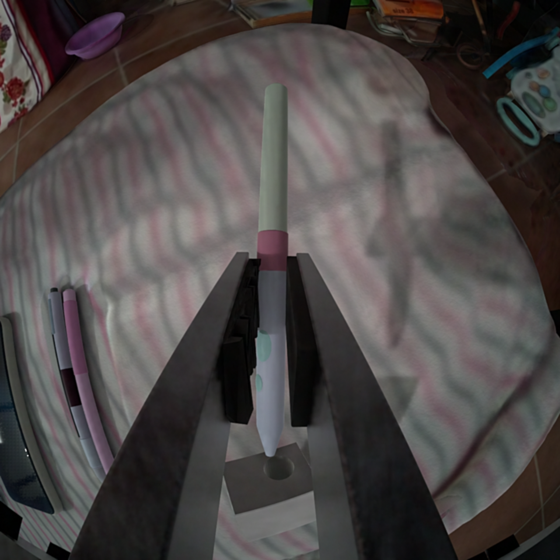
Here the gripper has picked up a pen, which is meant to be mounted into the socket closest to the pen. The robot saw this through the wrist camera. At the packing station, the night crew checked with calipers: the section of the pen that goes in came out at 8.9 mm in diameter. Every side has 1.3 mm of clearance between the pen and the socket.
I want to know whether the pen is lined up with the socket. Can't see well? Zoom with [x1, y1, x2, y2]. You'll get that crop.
[190, 380, 330, 520]
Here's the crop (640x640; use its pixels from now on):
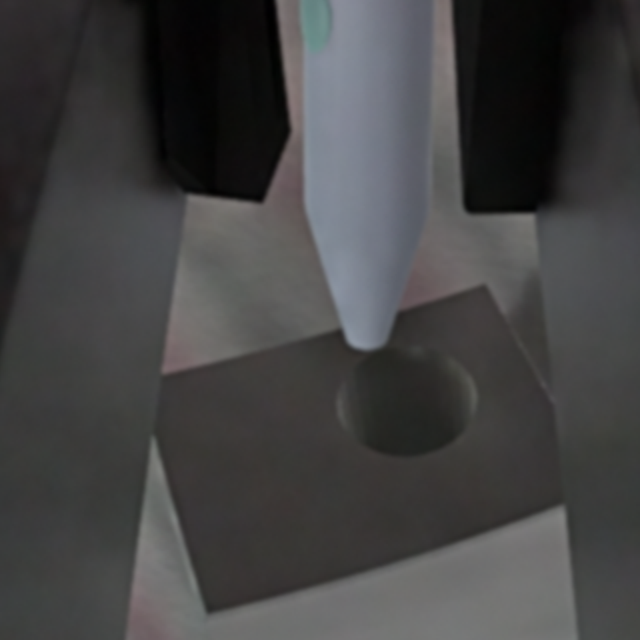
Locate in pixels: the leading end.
(367, 338)
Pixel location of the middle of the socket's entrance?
(406, 400)
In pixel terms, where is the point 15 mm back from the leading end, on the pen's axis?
(368, 169)
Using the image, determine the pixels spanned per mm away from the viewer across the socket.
9.5
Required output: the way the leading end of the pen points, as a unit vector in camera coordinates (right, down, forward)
[-0.02, 1.00, -0.04]
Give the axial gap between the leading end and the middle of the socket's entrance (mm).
13
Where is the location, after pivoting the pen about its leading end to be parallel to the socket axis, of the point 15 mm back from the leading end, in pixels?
(349, 218)
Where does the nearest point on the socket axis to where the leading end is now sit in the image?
(396, 314)
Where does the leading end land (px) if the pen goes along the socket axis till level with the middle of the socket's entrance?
(380, 422)
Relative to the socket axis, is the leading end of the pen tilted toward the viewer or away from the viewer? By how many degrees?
21 degrees toward
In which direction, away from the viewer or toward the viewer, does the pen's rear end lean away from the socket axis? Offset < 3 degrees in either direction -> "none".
Away
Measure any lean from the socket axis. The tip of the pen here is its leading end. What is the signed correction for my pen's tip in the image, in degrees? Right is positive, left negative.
6°
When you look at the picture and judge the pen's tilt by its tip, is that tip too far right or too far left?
The tip is too far left.
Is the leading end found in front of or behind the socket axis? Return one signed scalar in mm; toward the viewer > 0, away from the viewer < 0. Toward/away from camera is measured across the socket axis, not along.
2
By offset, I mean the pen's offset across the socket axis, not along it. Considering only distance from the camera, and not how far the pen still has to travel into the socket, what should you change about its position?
Move it farther from the camera
